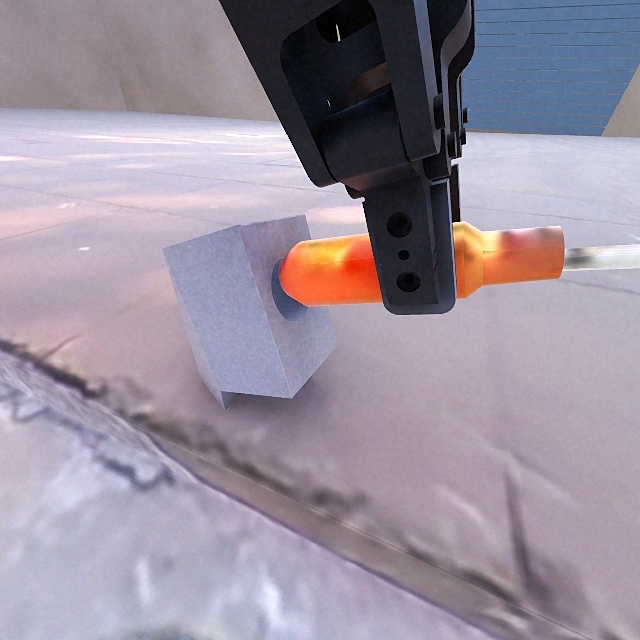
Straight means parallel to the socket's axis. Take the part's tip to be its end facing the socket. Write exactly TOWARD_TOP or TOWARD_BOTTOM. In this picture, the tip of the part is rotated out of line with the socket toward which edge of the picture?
TOWARD_TOP
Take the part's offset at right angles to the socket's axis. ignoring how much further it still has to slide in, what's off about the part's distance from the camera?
it's too close
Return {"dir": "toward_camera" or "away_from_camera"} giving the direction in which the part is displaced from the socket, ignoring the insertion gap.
{"dir": "toward_camera"}
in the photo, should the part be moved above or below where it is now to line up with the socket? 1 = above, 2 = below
2
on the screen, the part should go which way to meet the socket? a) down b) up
a
